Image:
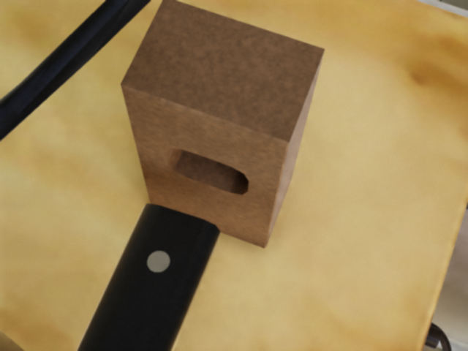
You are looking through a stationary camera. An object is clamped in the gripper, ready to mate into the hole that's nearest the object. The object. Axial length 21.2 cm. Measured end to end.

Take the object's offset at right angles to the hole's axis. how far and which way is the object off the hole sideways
1.1 mm left

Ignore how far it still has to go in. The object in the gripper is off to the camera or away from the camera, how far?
Away from the camera, 9.7 mm.

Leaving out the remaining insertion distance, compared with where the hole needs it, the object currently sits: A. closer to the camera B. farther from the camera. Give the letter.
B

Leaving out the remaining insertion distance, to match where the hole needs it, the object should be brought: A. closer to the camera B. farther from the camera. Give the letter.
A
